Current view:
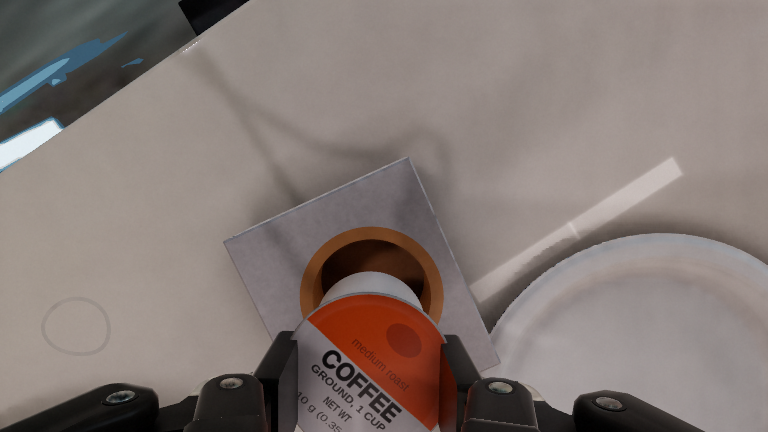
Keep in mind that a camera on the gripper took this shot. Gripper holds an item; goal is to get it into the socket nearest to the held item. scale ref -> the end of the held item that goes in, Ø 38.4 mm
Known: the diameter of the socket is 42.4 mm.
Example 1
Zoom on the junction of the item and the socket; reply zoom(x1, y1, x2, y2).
zoom(210, 112, 530, 432)
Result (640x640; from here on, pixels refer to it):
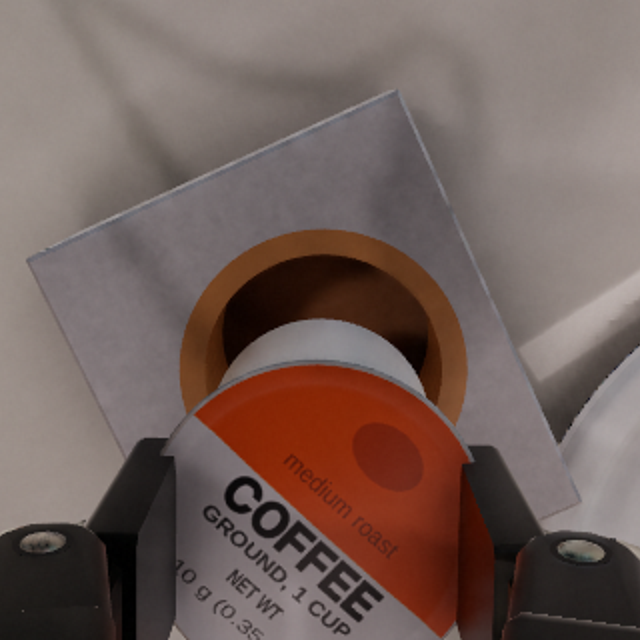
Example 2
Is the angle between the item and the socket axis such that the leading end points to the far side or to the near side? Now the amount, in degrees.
1° to the far side
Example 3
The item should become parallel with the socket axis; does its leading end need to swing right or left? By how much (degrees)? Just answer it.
0°
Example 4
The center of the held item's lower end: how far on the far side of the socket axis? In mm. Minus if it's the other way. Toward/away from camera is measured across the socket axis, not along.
8.6
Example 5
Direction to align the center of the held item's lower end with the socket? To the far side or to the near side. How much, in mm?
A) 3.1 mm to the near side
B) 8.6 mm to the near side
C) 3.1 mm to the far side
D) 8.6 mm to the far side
B
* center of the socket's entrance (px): (323, 371)
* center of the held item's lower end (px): (320, 424)
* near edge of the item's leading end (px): (326, 317)
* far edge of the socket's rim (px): (317, 486)
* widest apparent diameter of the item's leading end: 217 px
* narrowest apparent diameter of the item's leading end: 210 px
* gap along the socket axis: 3.2 mm
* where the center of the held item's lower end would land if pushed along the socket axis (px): (321, 418)
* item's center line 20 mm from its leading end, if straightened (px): (318, 466)
